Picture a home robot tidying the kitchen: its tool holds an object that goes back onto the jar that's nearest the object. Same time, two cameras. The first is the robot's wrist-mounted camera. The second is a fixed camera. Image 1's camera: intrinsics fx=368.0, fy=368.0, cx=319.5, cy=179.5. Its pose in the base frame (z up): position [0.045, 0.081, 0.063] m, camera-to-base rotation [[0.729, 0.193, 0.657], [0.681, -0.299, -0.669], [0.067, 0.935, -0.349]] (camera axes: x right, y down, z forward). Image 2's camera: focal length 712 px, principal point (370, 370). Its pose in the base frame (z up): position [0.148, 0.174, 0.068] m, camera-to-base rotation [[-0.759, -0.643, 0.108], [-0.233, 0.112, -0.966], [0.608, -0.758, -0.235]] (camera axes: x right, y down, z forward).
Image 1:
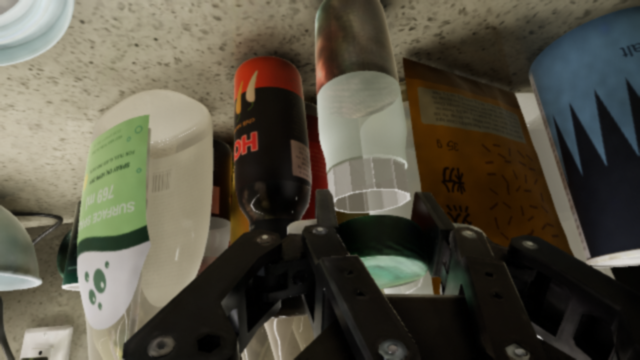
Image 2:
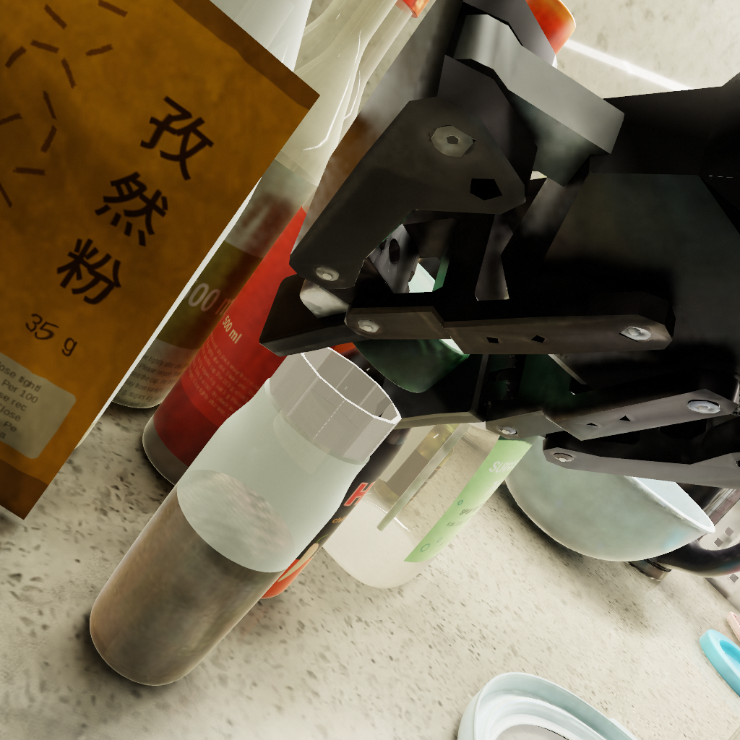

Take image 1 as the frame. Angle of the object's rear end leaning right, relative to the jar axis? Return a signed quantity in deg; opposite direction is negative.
-1.1
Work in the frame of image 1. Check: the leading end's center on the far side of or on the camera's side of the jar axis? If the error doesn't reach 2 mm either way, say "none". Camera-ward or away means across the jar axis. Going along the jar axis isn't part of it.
Far side
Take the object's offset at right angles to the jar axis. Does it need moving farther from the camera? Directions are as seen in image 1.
No.
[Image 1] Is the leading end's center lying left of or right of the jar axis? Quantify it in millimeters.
0 mm
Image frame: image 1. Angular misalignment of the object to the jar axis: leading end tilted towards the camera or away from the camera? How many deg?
Away, 14.2°
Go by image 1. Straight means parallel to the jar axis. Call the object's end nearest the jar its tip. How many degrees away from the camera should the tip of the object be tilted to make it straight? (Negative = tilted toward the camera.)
-14.2°
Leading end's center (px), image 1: (374, 236)
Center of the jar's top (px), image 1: (370, 201)
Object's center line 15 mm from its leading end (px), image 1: (378, 269)
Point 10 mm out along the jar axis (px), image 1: (372, 223)
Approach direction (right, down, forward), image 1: [-0.07, -0.93, 0.35]
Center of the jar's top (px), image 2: (350, 380)
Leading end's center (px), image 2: (377, 332)
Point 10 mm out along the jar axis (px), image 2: (372, 353)
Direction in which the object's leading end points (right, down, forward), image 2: [-0.71, 0.59, 0.38]
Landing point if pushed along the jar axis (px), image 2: (345, 373)
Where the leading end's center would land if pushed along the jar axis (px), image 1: (370, 203)
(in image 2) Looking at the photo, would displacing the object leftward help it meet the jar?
No
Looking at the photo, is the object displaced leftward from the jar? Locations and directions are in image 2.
Yes
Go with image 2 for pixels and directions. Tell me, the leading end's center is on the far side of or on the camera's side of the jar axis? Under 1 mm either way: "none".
Far side
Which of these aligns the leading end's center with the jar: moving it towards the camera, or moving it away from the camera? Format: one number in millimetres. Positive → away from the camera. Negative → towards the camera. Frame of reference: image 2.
-2
